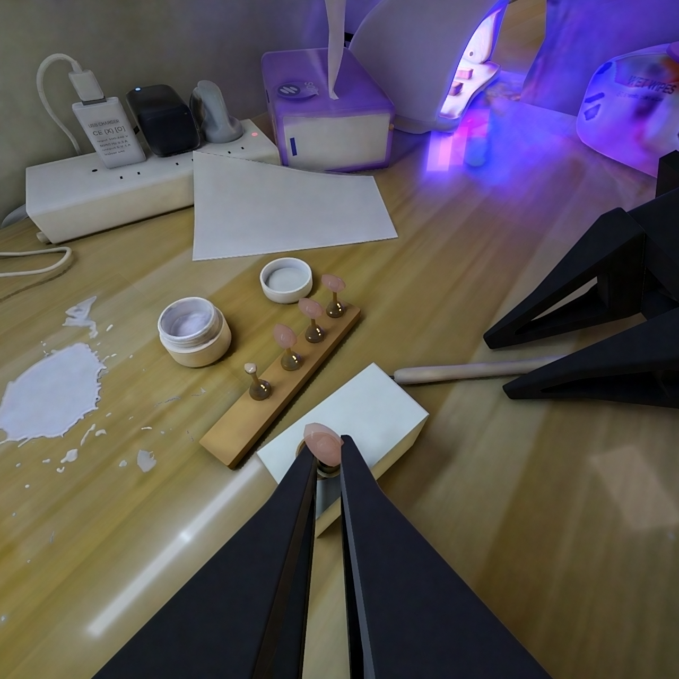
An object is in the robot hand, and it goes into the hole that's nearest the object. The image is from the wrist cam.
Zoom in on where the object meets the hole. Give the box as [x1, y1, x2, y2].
[280, 400, 410, 530]
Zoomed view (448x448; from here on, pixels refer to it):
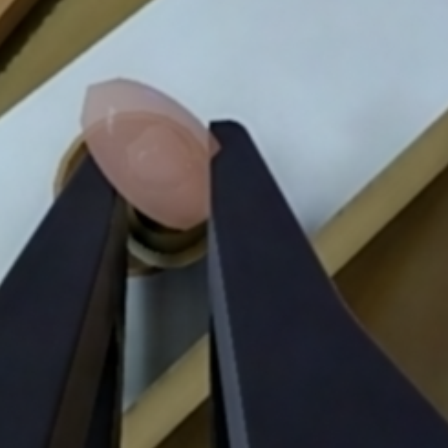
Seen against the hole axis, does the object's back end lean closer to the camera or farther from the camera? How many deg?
Closer, 5 deg
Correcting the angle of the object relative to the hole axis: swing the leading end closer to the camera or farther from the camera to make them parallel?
Closer
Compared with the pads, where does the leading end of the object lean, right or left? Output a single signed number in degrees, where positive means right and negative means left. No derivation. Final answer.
1
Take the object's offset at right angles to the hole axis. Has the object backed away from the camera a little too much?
No
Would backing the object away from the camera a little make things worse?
No
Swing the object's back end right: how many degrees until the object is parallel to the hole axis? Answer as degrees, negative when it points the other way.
1
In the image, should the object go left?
Yes
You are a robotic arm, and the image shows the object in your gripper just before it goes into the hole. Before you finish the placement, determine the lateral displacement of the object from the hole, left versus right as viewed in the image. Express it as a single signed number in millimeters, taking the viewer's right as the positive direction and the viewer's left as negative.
+3.4 mm
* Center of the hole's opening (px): (134, 190)
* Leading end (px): (170, 208)
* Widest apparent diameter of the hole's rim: 153 px
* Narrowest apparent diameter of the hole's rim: 146 px
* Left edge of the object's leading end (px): (115, 218)
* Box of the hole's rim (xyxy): [60, 118, 207, 268]
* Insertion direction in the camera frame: [0.00, 0.58, 0.81]
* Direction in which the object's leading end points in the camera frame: [0.01, 0.51, 0.86]
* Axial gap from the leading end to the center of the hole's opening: 3.1 mm
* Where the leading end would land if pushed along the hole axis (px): (171, 217)
